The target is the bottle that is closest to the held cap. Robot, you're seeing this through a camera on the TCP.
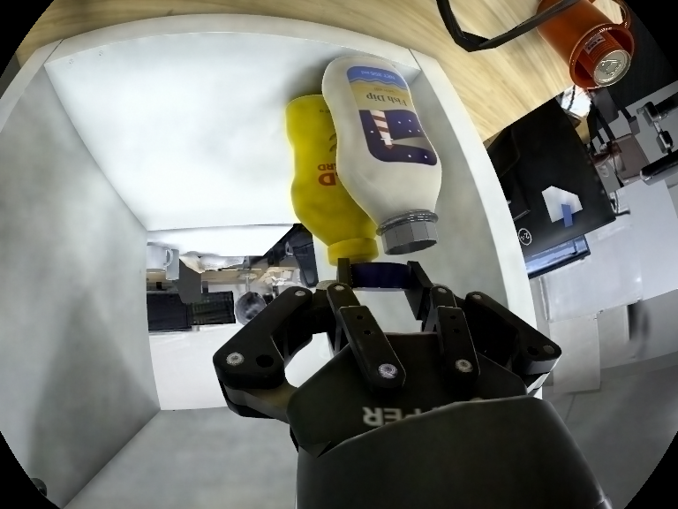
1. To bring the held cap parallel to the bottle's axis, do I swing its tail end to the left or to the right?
right

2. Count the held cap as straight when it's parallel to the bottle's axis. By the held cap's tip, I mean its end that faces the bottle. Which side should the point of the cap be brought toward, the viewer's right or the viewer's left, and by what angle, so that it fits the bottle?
The viewer's left, 12°

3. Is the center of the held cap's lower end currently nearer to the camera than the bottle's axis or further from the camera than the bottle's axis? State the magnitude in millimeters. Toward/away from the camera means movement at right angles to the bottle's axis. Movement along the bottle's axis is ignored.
Unclear from this view: somewhere between 2.0 mm further and 14.0 mm further. I'd look again from closer, or from another side.

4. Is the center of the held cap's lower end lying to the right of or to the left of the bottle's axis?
left
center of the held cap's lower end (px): (378, 267)
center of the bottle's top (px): (412, 247)
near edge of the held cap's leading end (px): (375, 261)
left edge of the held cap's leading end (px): (347, 267)
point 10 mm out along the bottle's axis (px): (415, 263)
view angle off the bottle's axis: 78 deg
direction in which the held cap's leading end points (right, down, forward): [0.04, -0.98, 0.19]
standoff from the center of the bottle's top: 6.6 mm
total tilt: 12 deg
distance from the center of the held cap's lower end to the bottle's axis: 23.3 mm
